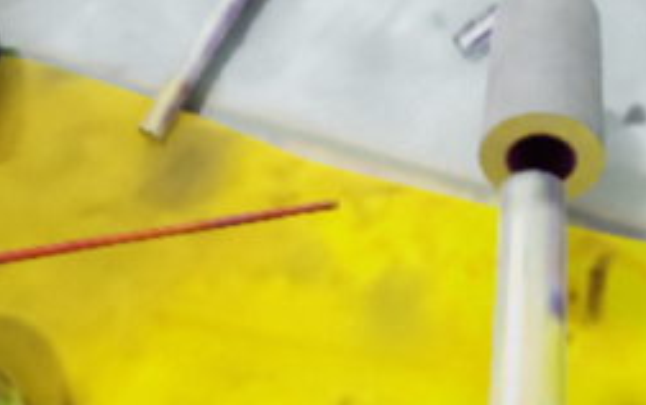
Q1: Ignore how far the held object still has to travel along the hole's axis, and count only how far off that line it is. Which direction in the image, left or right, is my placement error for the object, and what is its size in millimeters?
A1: Left, 1.1 mm
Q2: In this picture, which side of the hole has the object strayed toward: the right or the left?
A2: It has strayed toward the left.
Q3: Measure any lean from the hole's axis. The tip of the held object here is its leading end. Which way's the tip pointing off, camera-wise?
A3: Toward the camera.
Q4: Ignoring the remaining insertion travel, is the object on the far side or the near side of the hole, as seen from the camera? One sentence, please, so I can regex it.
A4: It is on the near side.
